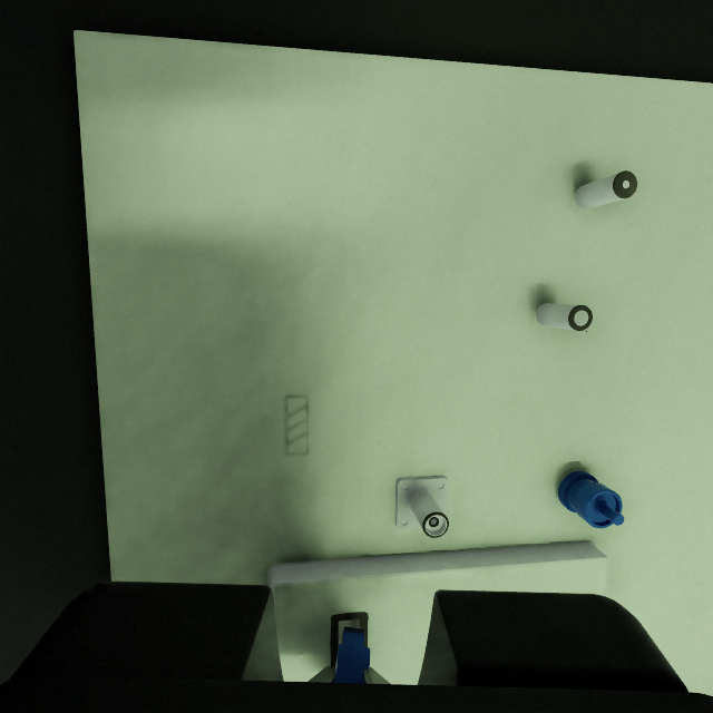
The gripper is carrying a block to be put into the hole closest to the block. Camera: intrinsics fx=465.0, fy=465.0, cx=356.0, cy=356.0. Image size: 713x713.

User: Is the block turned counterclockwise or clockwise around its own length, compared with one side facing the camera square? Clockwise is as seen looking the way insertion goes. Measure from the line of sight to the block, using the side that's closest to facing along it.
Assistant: Clockwise

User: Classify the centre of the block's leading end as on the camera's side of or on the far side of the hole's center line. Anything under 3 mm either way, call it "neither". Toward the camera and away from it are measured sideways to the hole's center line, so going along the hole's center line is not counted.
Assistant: neither

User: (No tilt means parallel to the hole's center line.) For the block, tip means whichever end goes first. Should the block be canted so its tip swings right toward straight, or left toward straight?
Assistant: Left

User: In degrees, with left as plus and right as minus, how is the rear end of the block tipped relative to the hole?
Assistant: +9°

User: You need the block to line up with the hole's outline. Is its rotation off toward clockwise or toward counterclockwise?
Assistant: It's off toward clockwise.

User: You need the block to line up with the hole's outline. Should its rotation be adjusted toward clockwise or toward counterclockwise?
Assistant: It should be adjusted toward counterclockwise.

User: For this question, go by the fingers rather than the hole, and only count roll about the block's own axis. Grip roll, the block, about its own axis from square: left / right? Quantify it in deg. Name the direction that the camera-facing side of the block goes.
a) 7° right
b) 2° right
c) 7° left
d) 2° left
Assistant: a

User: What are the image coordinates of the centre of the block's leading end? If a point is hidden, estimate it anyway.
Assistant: [350, 653]

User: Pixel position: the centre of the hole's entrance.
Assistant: [349, 646]

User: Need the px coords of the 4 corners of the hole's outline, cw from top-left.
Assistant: [338, 620], [360, 618], [360, 672], [337, 674]

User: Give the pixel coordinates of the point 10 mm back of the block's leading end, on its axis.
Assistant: [349, 678]

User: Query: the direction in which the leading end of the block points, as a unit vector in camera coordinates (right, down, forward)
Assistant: [0.01, -0.12, 0.99]

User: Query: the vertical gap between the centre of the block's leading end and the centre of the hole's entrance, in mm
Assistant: 3 mm

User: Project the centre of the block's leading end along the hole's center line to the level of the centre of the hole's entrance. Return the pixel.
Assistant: [349, 646]

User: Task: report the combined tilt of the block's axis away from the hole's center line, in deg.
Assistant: 9°
